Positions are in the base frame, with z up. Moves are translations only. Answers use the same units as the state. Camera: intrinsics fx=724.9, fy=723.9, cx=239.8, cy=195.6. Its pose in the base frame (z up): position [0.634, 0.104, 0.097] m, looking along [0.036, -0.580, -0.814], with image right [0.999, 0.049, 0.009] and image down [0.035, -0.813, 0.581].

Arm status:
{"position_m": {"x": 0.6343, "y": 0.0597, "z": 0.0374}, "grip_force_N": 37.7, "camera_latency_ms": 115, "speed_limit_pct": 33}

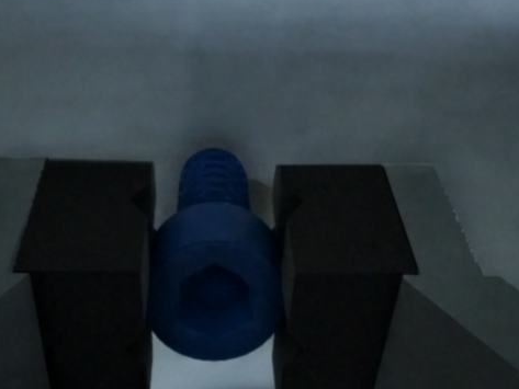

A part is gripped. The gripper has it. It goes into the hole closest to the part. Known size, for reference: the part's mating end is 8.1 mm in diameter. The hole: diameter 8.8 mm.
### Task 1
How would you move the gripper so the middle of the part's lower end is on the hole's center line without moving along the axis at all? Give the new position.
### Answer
{"x": 0.6385, "y": 0.0527, "z": 0.0374}

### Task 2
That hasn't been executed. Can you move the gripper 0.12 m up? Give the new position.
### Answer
{"x": 0.6343, "y": 0.0597, "z": 0.1574}

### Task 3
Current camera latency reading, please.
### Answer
115 ms
